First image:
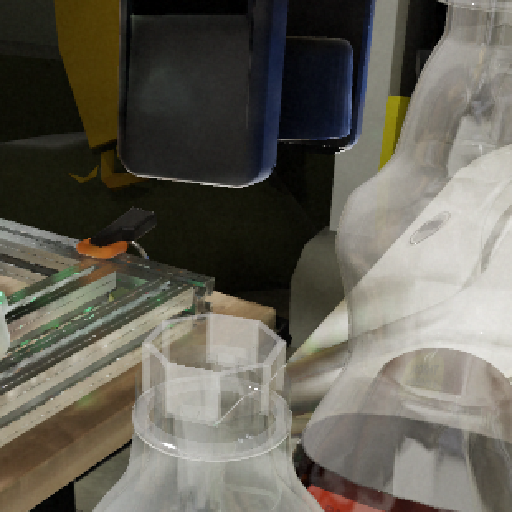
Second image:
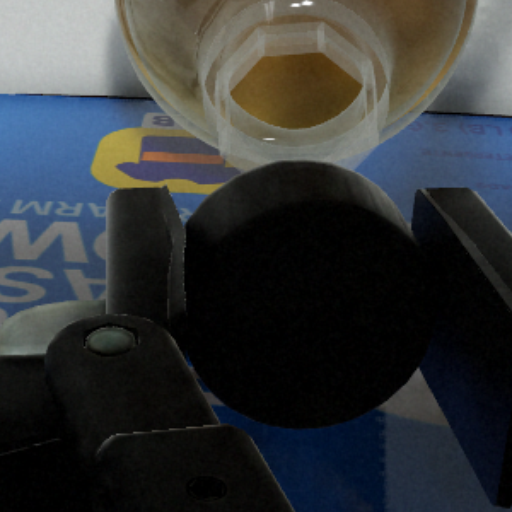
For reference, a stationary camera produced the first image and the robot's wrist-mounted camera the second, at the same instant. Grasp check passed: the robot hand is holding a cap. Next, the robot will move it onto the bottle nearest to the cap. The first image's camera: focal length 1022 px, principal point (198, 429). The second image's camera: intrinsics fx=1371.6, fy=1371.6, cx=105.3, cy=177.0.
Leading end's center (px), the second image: (291, 273)
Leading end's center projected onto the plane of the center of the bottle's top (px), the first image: (242, 349)
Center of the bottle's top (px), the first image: (214, 341)
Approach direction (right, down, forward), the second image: [0.12, -0.41, 0.90]
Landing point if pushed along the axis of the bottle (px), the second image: (291, 155)
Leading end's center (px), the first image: (249, 130)
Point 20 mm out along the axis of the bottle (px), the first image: (217, 230)
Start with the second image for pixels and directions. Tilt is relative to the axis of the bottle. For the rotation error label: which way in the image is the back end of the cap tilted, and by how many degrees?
Right, 10°
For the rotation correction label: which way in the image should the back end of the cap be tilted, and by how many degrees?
Left, 10°
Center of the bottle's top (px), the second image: (297, 121)
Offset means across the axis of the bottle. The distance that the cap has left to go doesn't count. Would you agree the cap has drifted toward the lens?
No
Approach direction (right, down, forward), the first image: [-0.01, 0.86, 0.51]
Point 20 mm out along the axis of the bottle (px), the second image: (297, 177)
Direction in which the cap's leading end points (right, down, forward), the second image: [-0.05, -0.36, 0.93]
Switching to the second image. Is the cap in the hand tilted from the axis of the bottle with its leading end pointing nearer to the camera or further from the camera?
Further
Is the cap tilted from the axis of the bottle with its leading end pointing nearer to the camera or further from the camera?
Further
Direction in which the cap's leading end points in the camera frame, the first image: [-0.03, 0.94, 0.35]
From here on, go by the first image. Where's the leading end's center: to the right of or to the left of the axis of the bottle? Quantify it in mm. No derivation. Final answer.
Right, 4.7 mm
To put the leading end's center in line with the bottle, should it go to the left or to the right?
Left
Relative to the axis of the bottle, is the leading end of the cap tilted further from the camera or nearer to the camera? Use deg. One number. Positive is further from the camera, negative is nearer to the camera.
-10
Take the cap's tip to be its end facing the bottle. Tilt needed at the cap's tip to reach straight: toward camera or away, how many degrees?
Away, 10°
